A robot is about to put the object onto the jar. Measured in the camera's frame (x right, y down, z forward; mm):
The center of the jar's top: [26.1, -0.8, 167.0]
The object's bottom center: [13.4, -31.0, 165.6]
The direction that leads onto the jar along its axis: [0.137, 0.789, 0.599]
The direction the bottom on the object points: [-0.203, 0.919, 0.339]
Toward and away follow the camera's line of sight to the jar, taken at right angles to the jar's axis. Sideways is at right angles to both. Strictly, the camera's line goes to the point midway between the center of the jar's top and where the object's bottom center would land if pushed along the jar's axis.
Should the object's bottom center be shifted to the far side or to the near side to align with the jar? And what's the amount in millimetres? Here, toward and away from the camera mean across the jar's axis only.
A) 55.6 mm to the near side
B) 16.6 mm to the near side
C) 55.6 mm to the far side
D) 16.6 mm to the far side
B

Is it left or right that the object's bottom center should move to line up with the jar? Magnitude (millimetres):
Right, 10.0 mm

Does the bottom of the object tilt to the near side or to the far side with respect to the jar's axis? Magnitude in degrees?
Near side, 19 deg

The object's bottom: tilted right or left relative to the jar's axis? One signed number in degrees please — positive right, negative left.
-18
